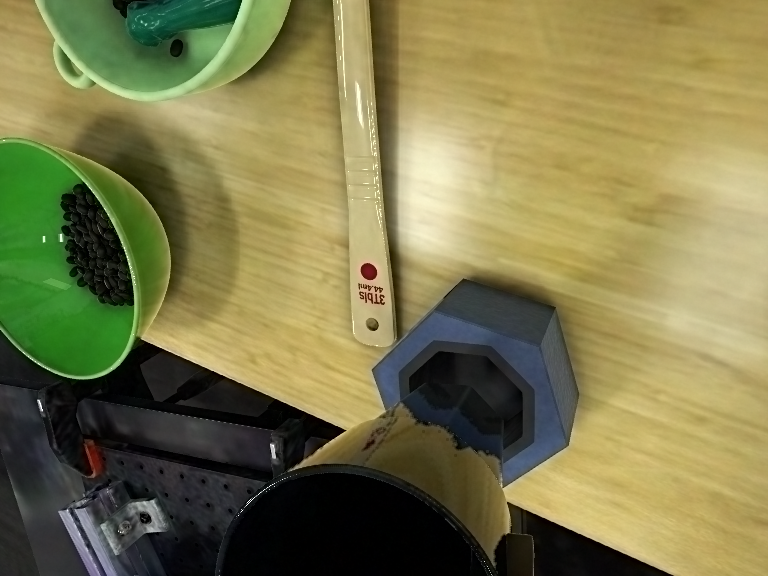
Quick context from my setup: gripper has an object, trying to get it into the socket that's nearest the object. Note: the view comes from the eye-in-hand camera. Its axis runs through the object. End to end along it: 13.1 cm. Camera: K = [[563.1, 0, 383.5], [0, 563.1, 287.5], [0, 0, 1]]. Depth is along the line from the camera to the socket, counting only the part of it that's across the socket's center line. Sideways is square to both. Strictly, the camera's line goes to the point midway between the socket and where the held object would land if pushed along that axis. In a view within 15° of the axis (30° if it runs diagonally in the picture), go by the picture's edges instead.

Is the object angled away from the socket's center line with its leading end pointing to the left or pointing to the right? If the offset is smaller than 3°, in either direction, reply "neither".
neither
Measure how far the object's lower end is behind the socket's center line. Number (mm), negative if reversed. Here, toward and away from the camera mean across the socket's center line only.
-0.4
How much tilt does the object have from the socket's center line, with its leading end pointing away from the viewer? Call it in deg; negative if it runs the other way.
15.4
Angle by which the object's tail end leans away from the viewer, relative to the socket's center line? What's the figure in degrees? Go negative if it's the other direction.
-15.4
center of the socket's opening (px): (464, 406)
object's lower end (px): (447, 437)
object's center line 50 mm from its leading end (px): (424, 482)
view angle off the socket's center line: 34.1°
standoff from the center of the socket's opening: 29.4 mm
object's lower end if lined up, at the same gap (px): (446, 437)
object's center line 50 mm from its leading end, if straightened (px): (408, 507)
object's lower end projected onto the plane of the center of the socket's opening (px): (465, 406)
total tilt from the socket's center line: 15.4°
